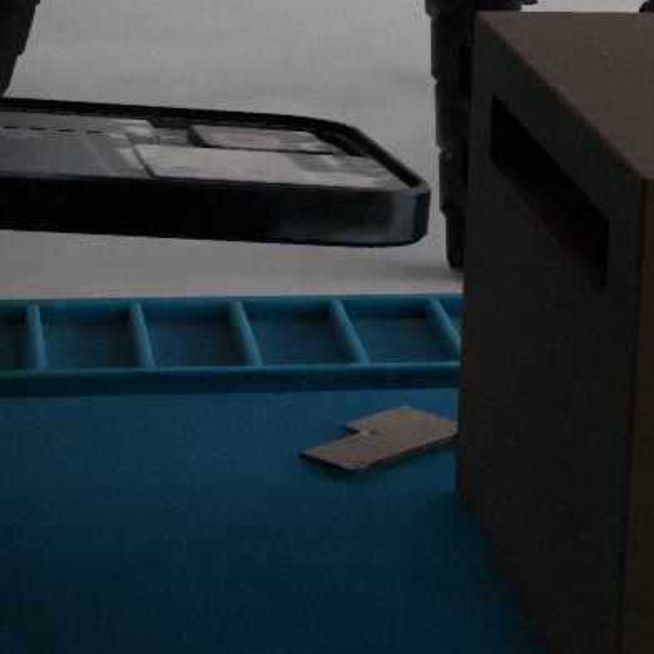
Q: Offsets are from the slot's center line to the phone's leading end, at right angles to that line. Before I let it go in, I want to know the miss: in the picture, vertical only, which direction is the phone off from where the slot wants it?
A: Up

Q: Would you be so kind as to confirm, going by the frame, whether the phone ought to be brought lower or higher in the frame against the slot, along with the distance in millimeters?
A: Lower, 1.3 mm

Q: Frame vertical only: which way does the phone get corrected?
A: Toward the bottom

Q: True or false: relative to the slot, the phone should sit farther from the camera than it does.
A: True

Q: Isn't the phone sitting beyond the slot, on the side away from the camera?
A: No

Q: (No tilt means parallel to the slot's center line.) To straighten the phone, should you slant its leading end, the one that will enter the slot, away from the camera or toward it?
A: toward

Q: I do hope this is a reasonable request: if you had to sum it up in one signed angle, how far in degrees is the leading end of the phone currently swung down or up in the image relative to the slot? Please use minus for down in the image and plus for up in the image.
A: -4°

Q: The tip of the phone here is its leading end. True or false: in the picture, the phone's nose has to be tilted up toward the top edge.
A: True

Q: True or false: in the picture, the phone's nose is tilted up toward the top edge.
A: False
